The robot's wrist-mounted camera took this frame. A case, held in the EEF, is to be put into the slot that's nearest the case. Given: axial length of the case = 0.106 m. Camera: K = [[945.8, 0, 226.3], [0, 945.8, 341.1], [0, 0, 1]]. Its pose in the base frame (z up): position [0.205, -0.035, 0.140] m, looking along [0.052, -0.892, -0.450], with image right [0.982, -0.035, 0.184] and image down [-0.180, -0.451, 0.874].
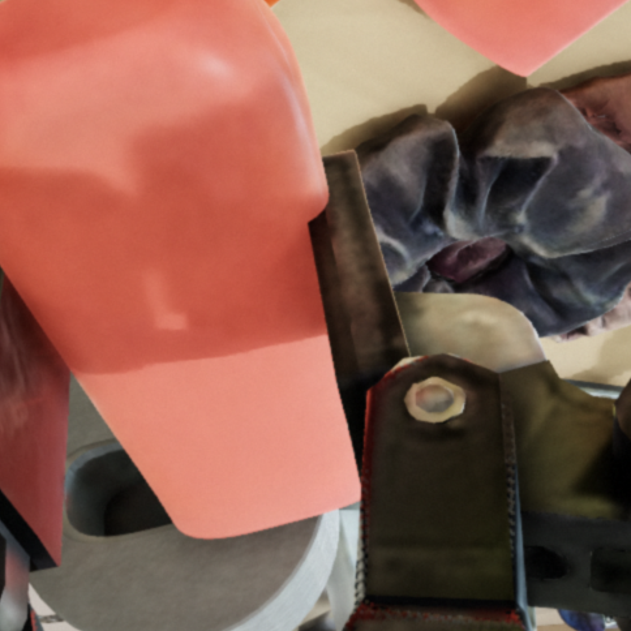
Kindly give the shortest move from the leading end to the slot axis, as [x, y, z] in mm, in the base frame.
[-24.9, -3.6, -12.0]
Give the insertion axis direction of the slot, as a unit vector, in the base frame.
[0.14, -0.99, 0.00]
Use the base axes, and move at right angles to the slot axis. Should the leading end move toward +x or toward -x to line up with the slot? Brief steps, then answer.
Move to the right ≈ -26.9 mm, along [0.97, 0.14, 0.19]
Move toward the bottom of the picture ≈ -7.1 mm, along [-0.18, -0.03, 0.98]
x: -26.9 × 0.97 + -7.1 × -0.18 = -24.8 mm
Answer: -x
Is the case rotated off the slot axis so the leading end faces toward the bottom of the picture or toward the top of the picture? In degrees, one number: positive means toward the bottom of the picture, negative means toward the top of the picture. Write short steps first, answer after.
Leading end at (279, 475)
50 mm back along its center line: (217, 338)
If it were straight, that would be at (232, 365)
The difference has a component of 28.9 px toward the top of the picture
At about 6.66 px/mm, that's 28.9 / 6.66 = 4.3 mm
Its tail end leans asin(4.3 / 50) = 5° that way, so its leading end points toward the bottom of the picture
Answer: 5
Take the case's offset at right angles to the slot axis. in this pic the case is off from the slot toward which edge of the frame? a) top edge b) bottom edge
b
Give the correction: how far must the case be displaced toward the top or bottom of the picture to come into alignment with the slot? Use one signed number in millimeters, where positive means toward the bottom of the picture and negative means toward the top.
-7.1 mm
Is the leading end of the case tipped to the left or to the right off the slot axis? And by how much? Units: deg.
Right, 2 degrees
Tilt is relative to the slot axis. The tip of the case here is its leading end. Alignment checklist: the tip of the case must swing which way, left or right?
left
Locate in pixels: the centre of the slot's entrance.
(162, 478)
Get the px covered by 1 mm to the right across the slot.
4.7
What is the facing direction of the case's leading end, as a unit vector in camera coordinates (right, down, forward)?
[0.22, 0.49, 0.84]
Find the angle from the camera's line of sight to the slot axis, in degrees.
22 degrees
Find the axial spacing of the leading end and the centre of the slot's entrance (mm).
20.4 mm
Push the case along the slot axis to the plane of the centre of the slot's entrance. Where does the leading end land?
(291, 505)
